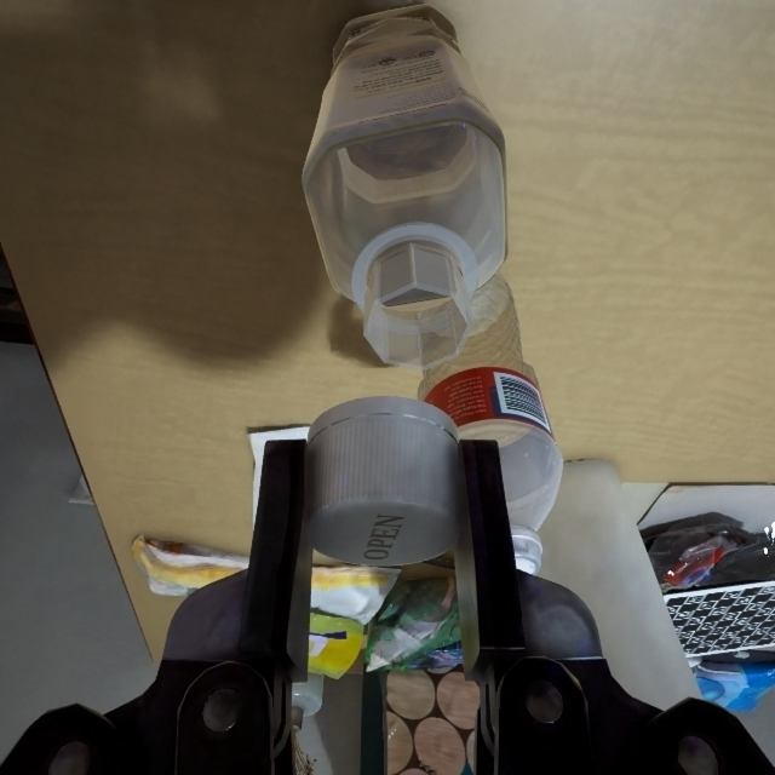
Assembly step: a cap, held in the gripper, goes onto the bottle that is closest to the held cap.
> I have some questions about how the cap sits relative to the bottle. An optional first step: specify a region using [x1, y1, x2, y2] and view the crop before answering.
[240, 170, 680, 610]
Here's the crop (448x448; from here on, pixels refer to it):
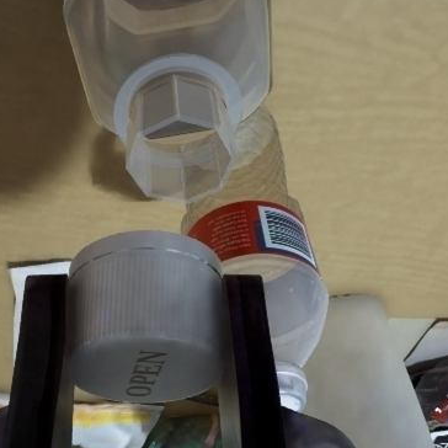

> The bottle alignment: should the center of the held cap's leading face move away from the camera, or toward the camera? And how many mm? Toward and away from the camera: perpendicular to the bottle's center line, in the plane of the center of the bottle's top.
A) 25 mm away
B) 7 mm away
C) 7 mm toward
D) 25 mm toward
C

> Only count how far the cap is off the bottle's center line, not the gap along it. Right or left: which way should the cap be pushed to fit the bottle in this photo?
It should be pushed to the right.

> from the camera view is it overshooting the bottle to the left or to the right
to the left

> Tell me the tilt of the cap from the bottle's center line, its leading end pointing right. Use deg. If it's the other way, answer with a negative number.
1

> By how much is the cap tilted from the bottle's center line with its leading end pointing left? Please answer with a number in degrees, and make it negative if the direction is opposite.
-1

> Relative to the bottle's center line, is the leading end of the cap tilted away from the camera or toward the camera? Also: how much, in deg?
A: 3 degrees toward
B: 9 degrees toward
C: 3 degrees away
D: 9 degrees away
B

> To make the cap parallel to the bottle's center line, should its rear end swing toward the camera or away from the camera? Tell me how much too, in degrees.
9 degrees toward

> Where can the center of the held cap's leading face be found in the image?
(145, 275)

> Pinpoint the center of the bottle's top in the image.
(182, 162)

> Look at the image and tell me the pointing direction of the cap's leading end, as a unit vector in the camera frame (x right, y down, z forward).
[0.00, -0.79, 0.61]

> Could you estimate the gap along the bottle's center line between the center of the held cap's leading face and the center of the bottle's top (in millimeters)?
28

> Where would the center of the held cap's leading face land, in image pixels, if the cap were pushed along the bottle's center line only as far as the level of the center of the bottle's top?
(145, 188)

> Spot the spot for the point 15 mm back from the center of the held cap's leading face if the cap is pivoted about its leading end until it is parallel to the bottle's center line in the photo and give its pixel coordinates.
(146, 336)
